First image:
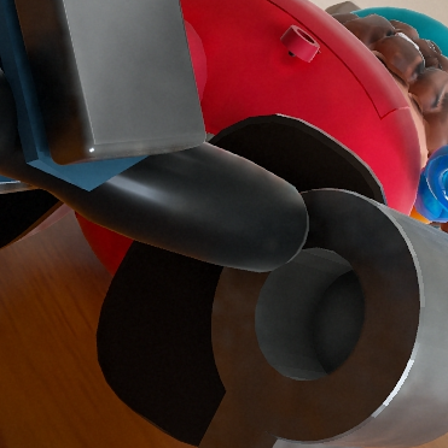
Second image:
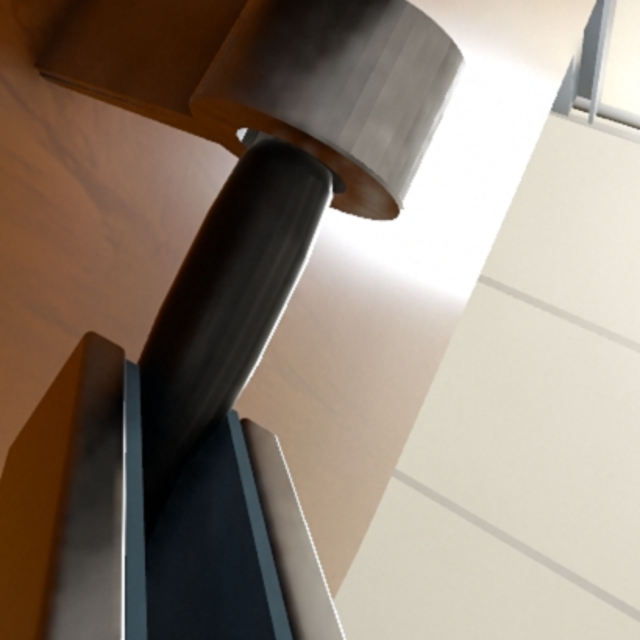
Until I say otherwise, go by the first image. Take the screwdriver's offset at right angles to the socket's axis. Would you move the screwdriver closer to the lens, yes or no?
Yes

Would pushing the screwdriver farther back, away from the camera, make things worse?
Yes

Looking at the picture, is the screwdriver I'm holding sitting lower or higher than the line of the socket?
higher

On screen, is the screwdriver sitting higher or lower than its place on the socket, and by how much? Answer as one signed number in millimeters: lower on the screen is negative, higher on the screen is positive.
+11 mm

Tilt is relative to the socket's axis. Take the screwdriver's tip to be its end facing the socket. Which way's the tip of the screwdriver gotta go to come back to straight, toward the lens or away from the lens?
Toward

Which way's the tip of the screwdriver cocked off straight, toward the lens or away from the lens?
Away

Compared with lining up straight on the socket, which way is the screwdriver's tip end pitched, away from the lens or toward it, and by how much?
Away from the lens, 2°
